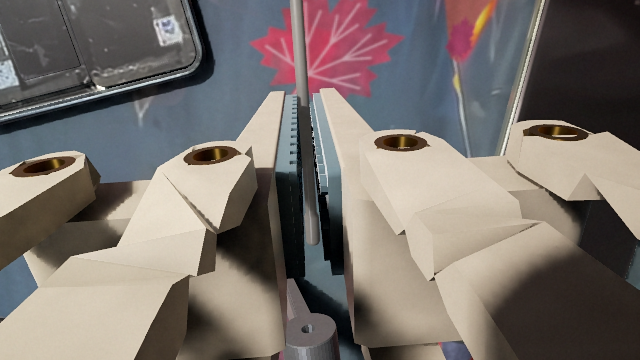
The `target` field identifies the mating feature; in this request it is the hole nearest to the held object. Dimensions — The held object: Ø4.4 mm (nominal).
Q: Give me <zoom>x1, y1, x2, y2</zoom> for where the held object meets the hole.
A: <zoom>220, 40, 540, 360</zoom>
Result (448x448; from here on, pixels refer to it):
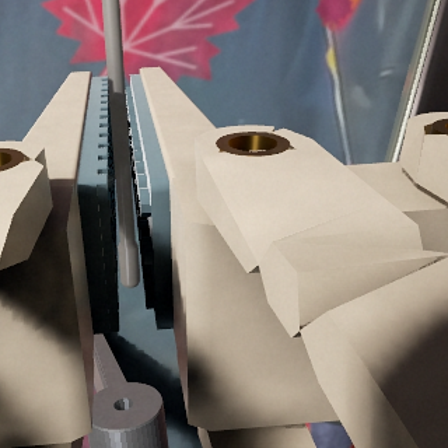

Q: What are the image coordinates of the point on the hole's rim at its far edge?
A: (122, 398)

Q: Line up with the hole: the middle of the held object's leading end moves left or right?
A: left

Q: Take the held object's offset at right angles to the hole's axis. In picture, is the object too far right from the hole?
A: Yes

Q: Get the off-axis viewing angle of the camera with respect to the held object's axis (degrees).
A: 64°

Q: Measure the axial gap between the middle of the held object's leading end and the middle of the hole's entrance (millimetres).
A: 35.2 mm

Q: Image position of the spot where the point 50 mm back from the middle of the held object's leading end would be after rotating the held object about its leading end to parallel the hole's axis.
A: (99, 49)

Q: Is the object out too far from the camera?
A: No

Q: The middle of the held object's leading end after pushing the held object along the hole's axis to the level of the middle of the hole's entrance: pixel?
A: (149, 426)

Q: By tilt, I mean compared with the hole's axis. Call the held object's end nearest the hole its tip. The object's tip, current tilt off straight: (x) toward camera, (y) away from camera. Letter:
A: y

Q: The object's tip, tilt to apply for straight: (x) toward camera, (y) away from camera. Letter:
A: x

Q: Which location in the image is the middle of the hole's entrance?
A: (123, 404)

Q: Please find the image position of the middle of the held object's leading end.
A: (130, 284)

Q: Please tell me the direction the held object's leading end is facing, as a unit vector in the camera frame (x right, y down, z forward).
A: [0.06, 0.96, 0.28]

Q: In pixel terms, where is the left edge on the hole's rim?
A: (113, 406)

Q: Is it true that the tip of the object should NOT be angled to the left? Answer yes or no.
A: yes

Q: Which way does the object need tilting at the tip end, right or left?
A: Right

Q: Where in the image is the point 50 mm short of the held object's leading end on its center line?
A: (114, 47)
